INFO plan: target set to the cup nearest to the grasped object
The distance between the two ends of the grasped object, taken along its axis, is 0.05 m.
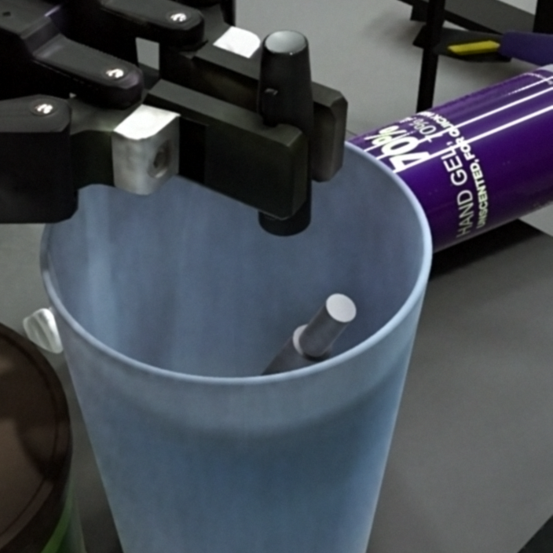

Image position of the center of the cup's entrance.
(233, 237)
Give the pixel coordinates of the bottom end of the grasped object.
(284, 219)
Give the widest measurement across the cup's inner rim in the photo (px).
376
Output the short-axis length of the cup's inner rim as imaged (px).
252
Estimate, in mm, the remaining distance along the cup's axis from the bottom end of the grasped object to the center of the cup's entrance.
2.5 mm
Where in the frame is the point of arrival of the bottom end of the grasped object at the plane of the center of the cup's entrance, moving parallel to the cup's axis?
(284, 227)
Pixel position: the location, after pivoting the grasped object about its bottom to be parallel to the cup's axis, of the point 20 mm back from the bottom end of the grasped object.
(285, 151)
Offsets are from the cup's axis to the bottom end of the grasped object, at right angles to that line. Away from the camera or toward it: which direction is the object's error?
Away from the camera.
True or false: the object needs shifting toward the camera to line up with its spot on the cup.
True
